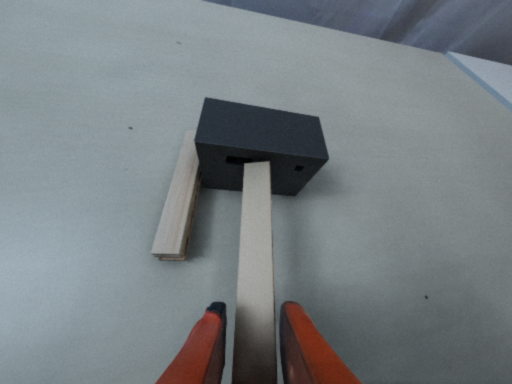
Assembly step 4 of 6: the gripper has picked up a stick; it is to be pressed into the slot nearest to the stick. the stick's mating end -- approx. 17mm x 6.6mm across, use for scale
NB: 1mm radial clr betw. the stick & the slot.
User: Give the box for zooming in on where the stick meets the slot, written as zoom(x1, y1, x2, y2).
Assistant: zoom(180, 120, 320, 260)
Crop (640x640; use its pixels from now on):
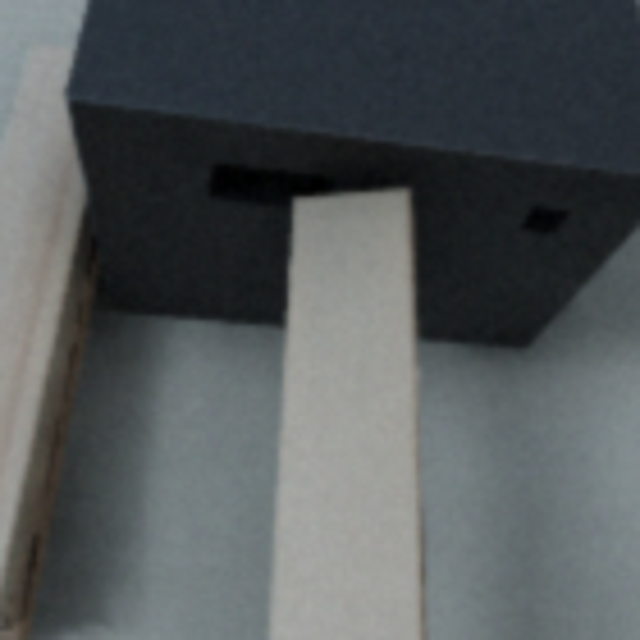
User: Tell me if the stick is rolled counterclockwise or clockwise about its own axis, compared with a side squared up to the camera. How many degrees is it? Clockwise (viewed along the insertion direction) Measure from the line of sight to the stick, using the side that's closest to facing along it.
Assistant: 9° counterclockwise
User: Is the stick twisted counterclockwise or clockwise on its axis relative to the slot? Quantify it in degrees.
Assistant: 19° counterclockwise
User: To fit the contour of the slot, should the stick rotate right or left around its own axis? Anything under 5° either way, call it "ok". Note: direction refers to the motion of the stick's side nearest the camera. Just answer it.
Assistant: right
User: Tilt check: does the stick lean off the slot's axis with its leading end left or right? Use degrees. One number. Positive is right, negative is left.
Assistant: 0
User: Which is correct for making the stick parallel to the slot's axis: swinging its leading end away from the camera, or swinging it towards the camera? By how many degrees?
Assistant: 0°
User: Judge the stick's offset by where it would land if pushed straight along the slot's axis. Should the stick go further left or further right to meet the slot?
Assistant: left
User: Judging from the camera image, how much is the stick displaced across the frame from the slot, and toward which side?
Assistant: 12.0 mm toward the right
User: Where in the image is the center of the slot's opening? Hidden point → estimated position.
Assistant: (273, 188)
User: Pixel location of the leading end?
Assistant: (354, 204)
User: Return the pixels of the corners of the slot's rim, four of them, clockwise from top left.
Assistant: (209, 162), (341, 178), (332, 212), (208, 198)
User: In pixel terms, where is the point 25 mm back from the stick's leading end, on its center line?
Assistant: (352, 357)
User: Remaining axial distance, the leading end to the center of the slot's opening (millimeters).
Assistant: 2.6 mm
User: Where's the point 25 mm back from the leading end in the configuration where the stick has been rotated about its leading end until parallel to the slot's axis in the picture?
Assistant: (352, 357)
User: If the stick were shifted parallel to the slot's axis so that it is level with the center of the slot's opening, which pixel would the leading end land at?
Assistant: (354, 190)
